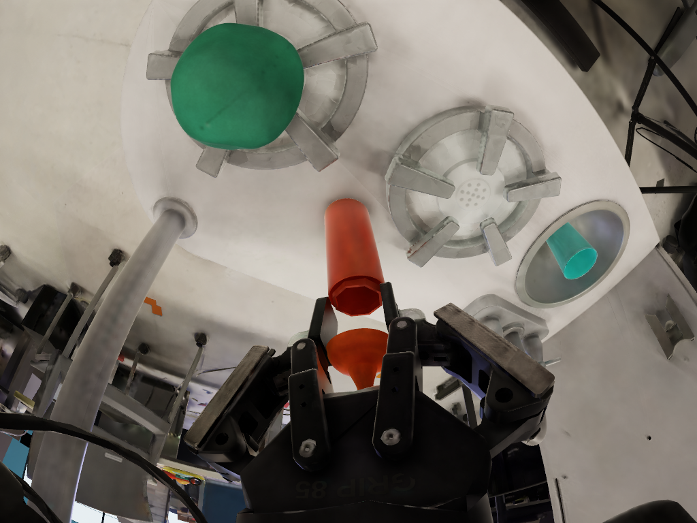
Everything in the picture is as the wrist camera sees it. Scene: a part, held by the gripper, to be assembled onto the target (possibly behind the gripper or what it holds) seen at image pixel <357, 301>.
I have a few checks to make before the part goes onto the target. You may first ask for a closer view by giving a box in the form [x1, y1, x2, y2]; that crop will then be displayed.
[290, 240, 450, 400]
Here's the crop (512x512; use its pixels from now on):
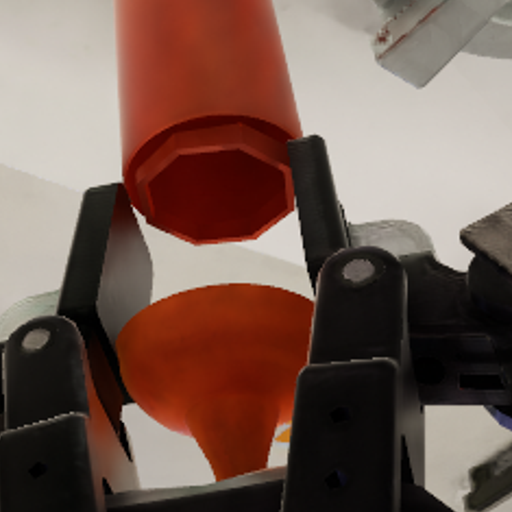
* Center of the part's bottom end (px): [225, 346]
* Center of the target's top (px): [217, 197]
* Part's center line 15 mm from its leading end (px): [230, 427]
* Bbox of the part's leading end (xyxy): [114, 280, 334, 401]
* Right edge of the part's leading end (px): [334, 338]
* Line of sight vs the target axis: 50.5 deg
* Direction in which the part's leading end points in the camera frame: [-0.04, -0.64, 0.77]
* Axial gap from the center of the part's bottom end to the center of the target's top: 30.6 mm
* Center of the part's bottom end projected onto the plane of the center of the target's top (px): [218, 200]

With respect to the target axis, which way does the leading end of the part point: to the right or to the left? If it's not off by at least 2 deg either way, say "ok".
ok

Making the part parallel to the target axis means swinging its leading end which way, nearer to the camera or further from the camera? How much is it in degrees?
2.9 deg nearer

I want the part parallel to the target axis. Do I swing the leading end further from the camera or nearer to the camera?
Nearer
